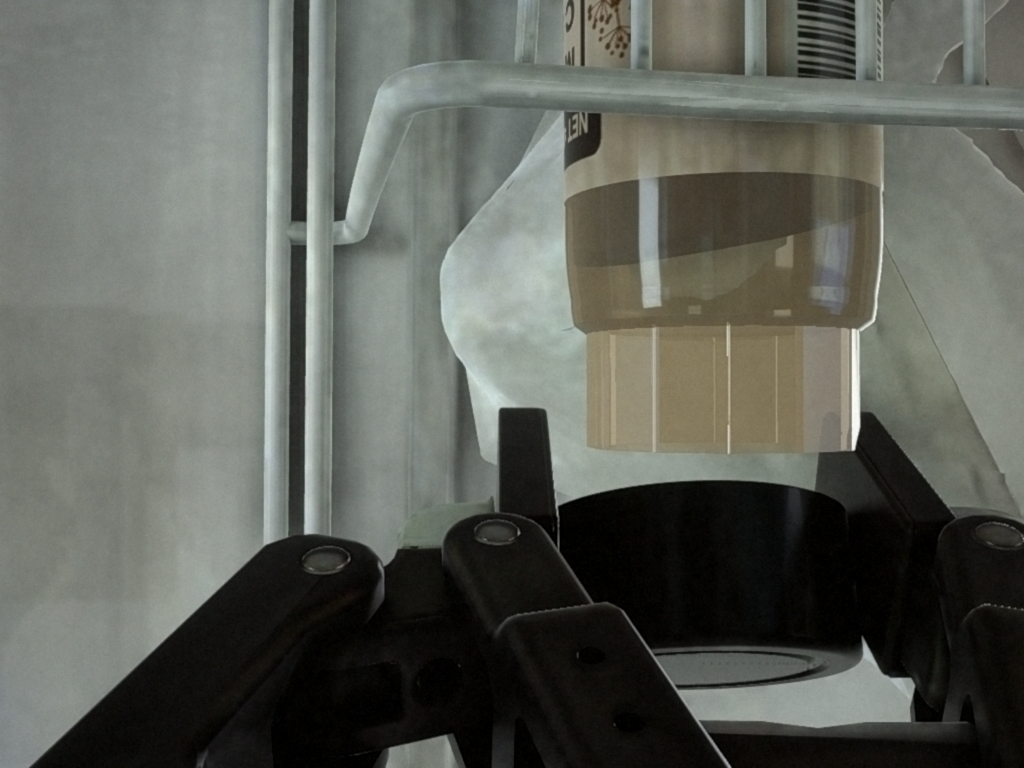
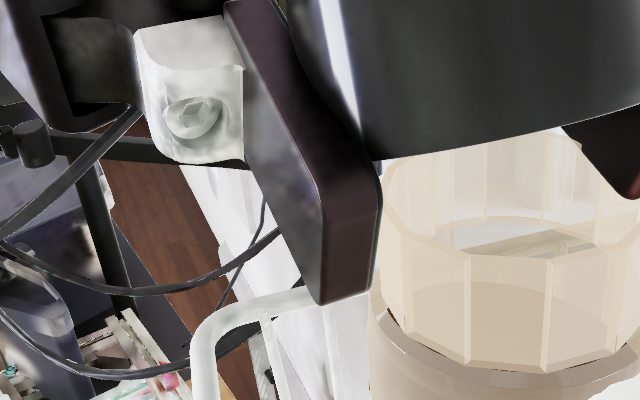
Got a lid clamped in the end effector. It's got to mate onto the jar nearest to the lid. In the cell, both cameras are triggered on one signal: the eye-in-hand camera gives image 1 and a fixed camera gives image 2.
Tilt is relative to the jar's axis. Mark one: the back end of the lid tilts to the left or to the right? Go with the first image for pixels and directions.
right
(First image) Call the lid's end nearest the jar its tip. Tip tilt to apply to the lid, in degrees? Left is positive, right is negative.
-4°
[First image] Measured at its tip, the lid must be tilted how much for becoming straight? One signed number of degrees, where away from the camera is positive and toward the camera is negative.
-21°
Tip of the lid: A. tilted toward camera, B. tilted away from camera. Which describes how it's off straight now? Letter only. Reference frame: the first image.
B
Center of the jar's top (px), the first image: x=720, y=448
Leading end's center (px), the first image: x=687, y=524
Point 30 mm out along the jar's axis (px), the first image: x=718, y=659
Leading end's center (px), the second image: x=486, y=121
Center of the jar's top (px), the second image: x=511, y=185
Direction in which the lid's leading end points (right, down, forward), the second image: [0.23, 0.96, 0.15]
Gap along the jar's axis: 0.0109 m
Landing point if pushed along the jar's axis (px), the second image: x=485, y=195
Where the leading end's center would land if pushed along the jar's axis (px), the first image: x=688, y=448
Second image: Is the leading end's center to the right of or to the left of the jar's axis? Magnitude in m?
0.0034 m left
